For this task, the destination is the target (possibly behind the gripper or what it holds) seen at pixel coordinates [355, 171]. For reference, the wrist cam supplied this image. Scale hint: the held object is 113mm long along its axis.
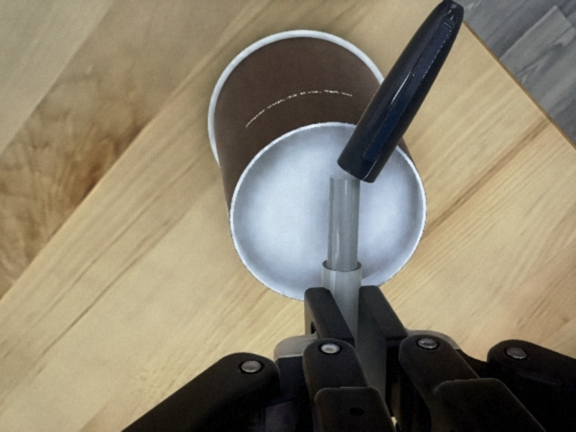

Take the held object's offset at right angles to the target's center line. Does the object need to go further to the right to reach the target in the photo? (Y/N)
Y
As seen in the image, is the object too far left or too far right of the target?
Too far left
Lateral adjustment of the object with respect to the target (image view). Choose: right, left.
Right
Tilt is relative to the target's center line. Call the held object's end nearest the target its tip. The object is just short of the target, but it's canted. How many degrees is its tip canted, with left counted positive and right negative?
+28°
